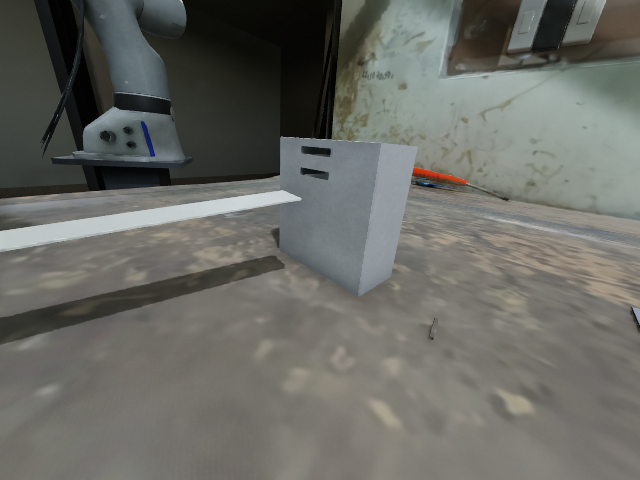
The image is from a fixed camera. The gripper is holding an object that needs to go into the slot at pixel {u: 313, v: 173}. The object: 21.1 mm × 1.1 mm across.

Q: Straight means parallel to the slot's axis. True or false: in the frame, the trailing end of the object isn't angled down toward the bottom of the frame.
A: False
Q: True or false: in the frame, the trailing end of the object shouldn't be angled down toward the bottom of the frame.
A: True
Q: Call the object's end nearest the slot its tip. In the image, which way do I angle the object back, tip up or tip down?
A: Tip down
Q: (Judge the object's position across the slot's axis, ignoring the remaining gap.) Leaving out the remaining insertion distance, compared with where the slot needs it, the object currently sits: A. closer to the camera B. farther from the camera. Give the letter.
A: A
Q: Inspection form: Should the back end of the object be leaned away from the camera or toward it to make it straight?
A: The back end should be leaned 11° toward the camera.
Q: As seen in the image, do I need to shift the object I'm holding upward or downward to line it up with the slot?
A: upward
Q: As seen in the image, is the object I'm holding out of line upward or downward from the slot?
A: downward
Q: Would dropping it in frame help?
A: No
